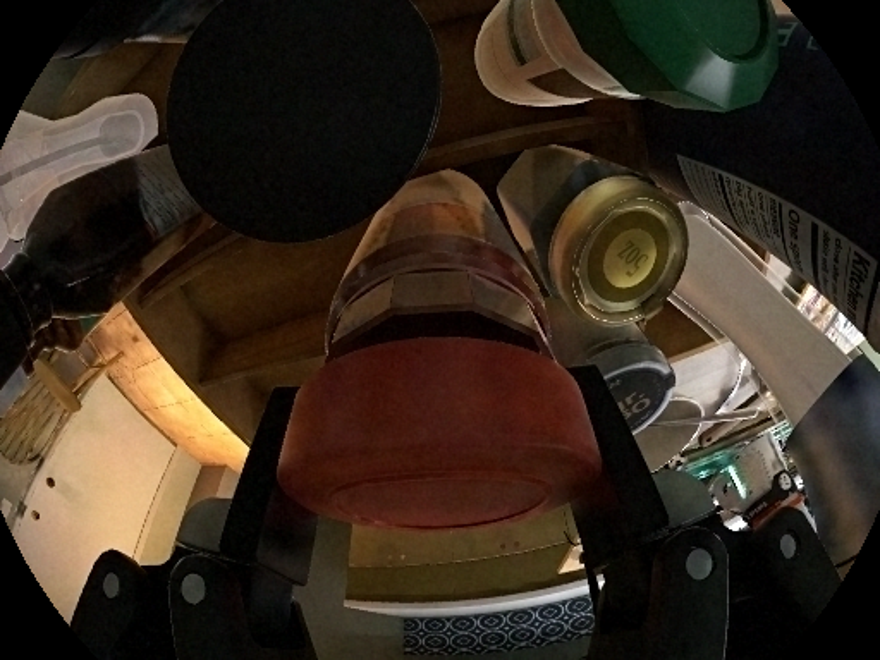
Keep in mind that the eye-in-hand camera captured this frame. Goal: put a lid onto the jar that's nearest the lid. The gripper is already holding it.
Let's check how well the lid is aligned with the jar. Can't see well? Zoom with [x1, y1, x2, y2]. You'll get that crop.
[280, 200, 740, 660]
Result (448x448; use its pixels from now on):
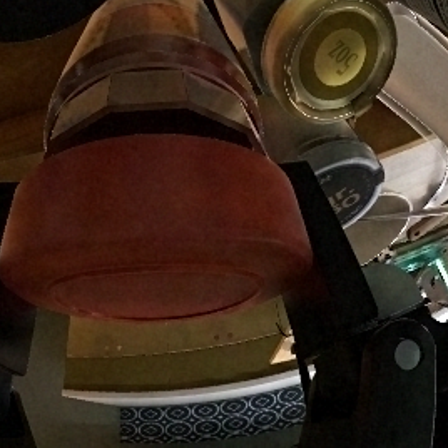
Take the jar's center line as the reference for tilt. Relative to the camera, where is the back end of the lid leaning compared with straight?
Away from the camera
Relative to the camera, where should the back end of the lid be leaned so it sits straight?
Toward the camera
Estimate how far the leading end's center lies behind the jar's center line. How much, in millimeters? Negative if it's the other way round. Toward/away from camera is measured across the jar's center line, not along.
2.2
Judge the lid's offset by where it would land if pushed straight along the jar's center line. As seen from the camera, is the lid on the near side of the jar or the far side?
far
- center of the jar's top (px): (155, 202)
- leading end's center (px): (154, 228)
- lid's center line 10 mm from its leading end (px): (156, 276)
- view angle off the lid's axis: 63.6°
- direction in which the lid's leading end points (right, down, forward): [-0.03, -0.71, 0.70]
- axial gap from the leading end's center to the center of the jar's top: 5.0 mm
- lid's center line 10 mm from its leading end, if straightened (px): (156, 273)
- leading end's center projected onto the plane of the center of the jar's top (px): (154, 208)
